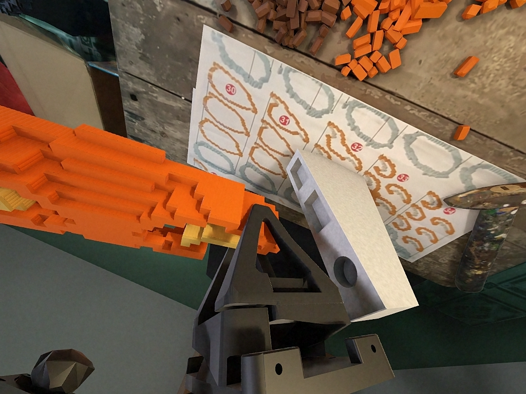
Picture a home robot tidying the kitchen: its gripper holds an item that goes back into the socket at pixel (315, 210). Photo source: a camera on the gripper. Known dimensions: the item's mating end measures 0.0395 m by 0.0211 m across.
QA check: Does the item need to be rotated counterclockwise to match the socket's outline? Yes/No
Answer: Yes
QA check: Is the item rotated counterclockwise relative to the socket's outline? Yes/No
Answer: No
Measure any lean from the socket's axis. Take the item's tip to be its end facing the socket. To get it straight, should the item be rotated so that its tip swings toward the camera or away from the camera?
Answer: Away from the camera
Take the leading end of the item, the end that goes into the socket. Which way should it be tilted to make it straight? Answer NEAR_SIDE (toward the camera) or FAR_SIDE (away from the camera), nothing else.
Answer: FAR_SIDE
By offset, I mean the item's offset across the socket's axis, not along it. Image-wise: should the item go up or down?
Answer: Up
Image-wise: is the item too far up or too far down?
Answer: Too far down
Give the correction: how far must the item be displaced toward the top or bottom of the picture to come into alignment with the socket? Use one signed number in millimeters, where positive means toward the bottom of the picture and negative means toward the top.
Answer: -23.8 mm
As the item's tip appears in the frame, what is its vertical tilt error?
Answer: Tip tilted down
